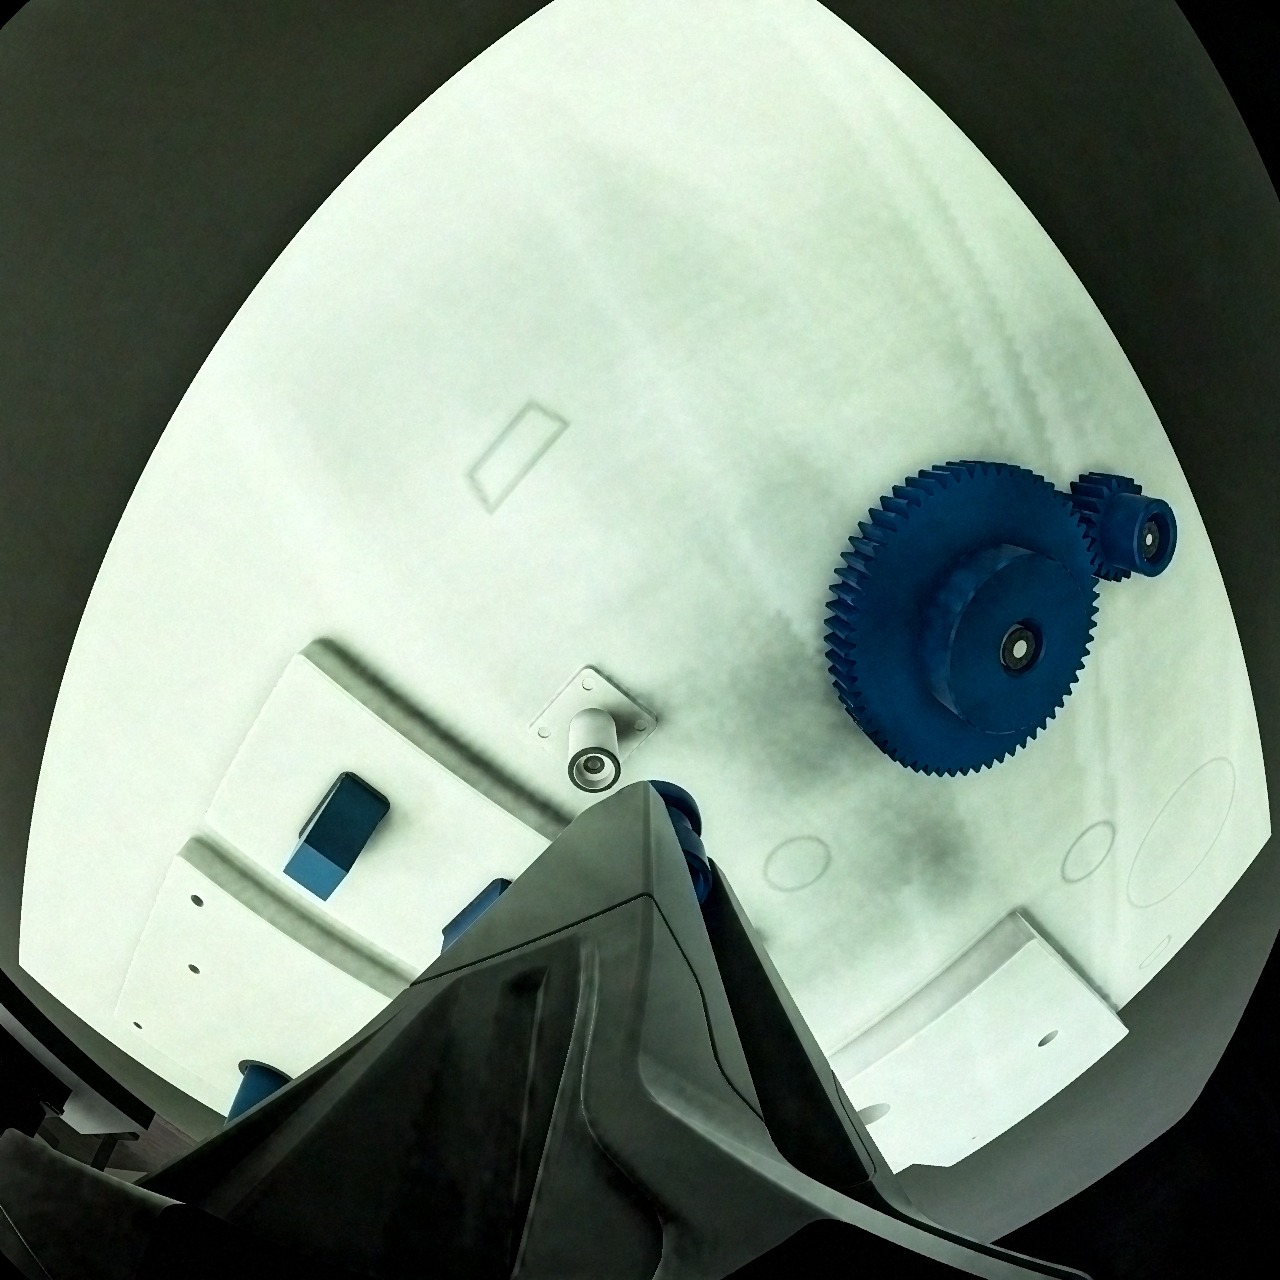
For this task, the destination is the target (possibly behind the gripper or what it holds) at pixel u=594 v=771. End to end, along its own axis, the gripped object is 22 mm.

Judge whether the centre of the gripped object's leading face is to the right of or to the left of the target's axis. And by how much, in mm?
right, 7.6 mm
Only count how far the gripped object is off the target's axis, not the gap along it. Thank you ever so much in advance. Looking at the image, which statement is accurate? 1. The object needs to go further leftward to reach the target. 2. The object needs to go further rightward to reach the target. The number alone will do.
1
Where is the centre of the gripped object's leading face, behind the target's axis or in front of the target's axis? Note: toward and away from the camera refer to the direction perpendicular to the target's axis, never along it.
behind
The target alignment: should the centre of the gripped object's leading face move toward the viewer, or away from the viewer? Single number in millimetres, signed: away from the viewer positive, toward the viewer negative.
-3.8
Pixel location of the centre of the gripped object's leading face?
(650, 819)
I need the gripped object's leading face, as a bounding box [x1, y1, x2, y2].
[599, 778, 699, 857]
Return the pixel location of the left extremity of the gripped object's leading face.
(599, 824)
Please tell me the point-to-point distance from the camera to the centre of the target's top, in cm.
9.7 cm
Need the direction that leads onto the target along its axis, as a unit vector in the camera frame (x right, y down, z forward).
[-0.09, -0.30, 0.95]
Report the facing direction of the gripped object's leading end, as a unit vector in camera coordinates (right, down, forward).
[-0.07, -0.32, 0.94]
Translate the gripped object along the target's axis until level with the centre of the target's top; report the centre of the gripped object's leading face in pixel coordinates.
(643, 786)
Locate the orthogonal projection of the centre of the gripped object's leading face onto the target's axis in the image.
(595, 804)
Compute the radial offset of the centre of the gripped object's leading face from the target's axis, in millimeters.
8.5 mm
